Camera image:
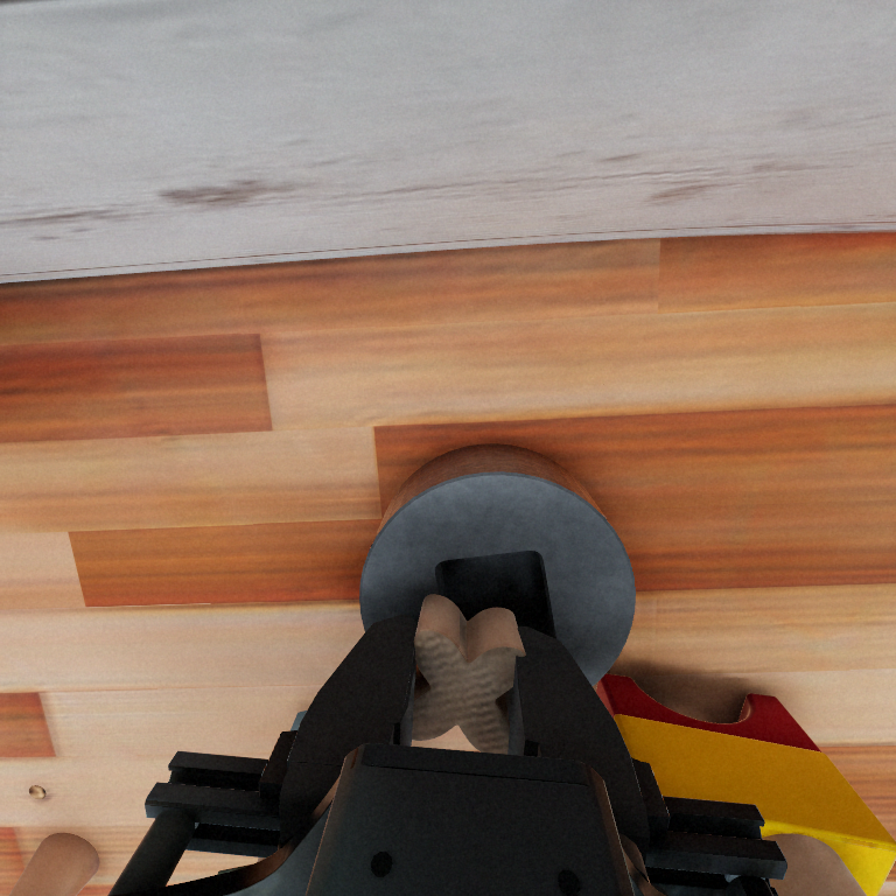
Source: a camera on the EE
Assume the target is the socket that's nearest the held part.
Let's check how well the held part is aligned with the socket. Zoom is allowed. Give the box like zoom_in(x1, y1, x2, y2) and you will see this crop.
zoom_in(350, 470, 650, 770)
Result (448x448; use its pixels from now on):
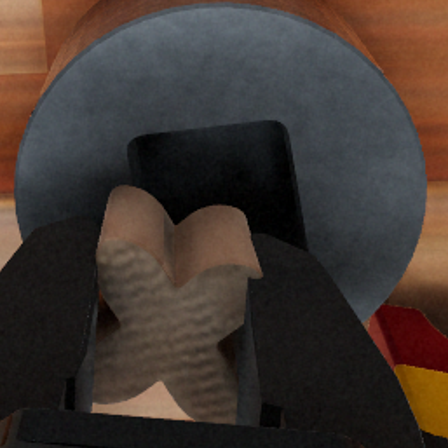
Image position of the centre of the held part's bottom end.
[169, 265]
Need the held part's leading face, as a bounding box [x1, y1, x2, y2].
[87, 182, 251, 348]
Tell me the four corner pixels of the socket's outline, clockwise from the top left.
[123, 137], [288, 113], [310, 263], [152, 284]
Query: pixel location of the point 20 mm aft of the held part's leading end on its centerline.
[169, 320]
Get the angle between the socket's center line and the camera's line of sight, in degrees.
30 degrees
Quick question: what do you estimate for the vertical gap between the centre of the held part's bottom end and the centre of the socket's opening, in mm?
3.2 mm
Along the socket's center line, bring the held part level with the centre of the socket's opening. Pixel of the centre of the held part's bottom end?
[169, 255]
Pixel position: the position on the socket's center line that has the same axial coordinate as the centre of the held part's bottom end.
[219, 211]
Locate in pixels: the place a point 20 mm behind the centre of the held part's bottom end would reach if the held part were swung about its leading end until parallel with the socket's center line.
[168, 345]
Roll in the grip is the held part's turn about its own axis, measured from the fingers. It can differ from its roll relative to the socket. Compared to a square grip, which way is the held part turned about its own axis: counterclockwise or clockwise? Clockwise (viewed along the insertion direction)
Clockwise
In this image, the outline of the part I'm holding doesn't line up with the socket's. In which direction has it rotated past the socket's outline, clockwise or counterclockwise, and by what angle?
Clockwise, 19°.
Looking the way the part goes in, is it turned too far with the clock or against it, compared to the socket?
With it
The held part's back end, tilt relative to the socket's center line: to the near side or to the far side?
Near side
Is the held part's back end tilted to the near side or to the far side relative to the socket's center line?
Near side
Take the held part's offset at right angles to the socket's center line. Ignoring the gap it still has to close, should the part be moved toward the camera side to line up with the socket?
Yes
